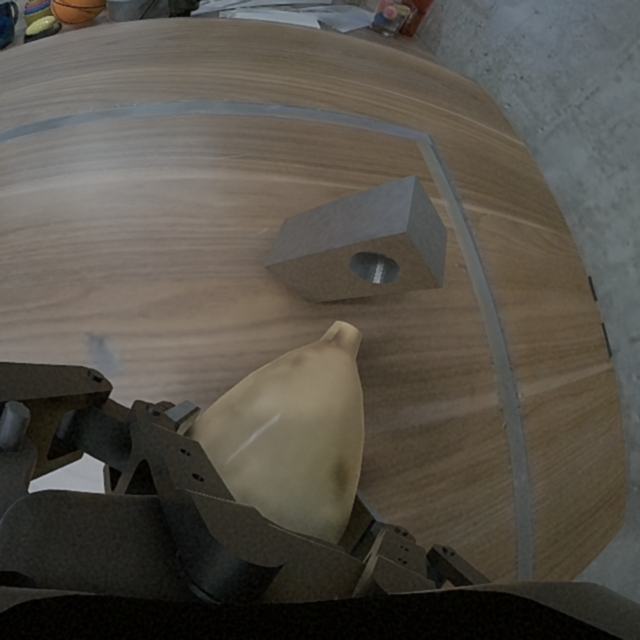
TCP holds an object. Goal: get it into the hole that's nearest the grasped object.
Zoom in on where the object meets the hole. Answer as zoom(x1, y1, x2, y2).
zoom(150, 250, 520, 620)
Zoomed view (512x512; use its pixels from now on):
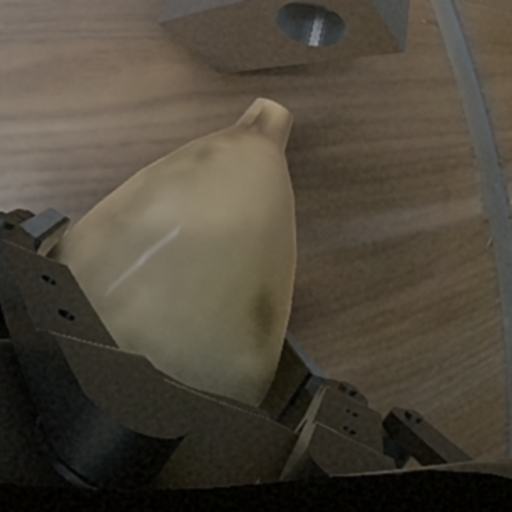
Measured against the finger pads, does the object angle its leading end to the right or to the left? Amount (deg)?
right, 0.3°
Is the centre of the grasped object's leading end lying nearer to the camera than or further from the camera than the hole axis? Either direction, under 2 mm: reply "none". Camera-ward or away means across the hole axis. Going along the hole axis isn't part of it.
none
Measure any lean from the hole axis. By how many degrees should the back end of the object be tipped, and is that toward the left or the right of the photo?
11.9°, toward the right.
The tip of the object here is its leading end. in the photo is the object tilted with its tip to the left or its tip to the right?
right
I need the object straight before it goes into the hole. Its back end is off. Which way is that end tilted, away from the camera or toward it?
Away from the camera.
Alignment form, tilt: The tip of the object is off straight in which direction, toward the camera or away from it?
The tip is off straight by 5.0° toward the camera.
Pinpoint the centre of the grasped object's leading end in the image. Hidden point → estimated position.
(276, 106)
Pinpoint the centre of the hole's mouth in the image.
(310, 25)
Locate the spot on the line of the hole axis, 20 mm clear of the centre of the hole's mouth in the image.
(297, 79)
